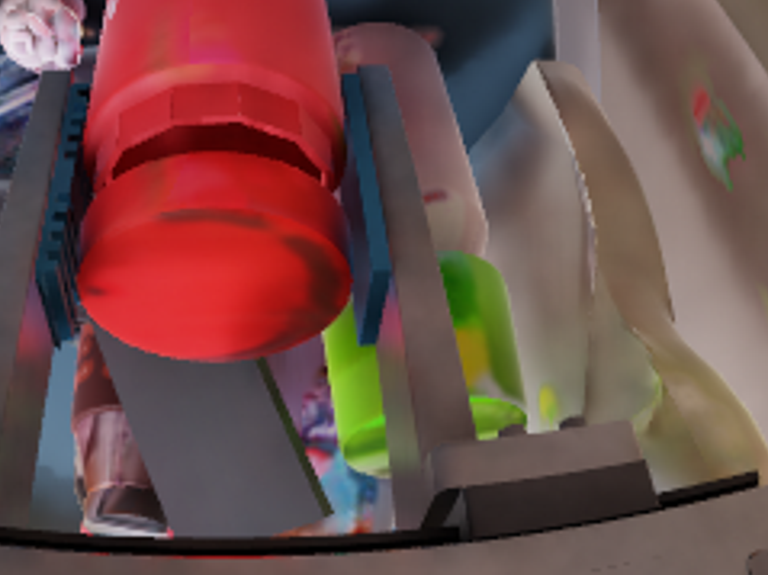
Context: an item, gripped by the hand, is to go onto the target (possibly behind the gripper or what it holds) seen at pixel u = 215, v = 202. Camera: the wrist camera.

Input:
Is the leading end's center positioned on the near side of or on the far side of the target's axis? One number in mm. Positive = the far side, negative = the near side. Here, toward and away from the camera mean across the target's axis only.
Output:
+9.4

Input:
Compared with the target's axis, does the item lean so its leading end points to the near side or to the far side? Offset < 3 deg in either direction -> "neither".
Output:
neither
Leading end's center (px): (215, 240)
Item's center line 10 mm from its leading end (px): (214, 286)
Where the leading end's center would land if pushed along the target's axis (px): (215, 237)
